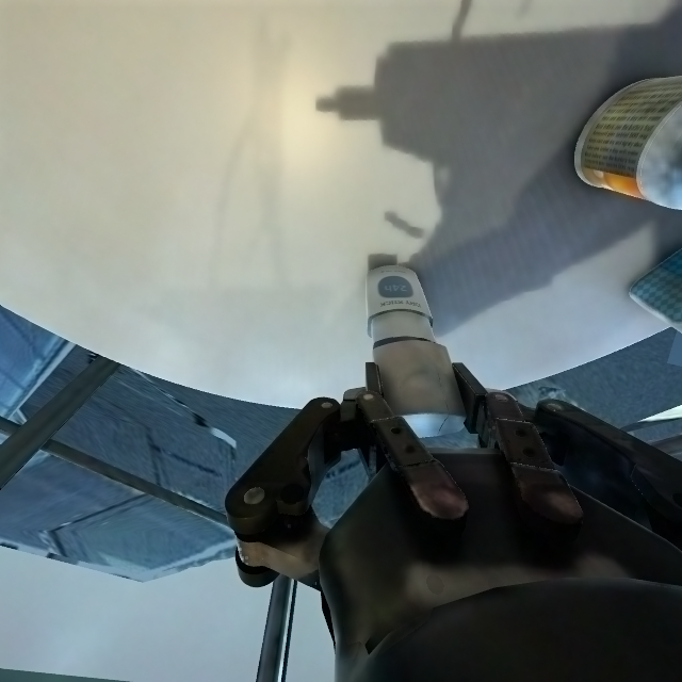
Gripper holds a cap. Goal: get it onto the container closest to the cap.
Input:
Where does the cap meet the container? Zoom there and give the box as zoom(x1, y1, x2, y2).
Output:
zoom(320, 290, 490, 460)
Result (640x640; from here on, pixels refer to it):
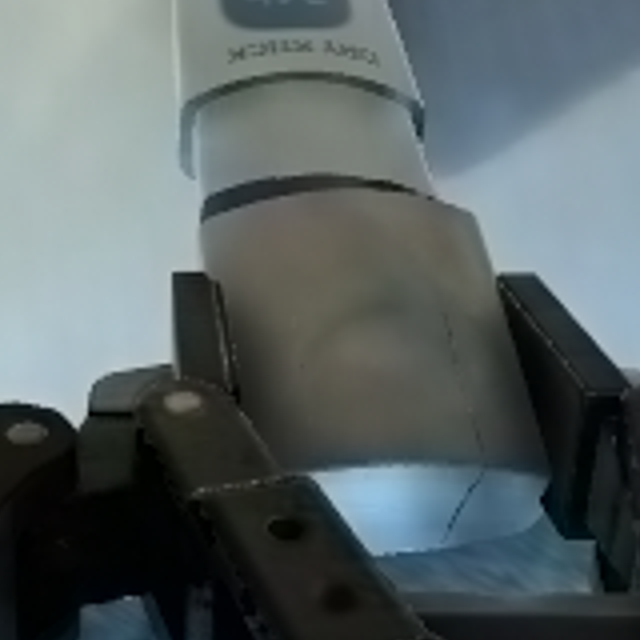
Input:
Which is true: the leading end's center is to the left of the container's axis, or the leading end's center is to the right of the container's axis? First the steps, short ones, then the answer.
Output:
Leading end at [331, 248], container at [317, 234]
Gap along the axis ≈ 4.1 mm
Pushed straight on, it lands at [328, 232]
Its miss has a component of 11.1 px right
Scale that way ≈ 6.14 px/mm
Offset = 11.1 / 6.14 = 1.8 mm
Answer: right
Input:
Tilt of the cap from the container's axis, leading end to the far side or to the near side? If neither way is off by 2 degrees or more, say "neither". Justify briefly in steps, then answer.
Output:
If it were straight, the cap would be seen about 42° from end-on
It's seen about 53° from end-on
Its rear end leans 53 - 42 = 11° to the far side, so its leading end points to the near side
Answer: near side
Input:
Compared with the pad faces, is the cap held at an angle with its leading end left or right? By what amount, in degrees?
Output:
left, 1 degree
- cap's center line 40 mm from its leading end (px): [373, 475]
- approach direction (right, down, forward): [0.05, -0.62, 0.79]
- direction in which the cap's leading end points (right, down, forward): [0.01, -0.75, 0.66]
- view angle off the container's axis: 41 degrees
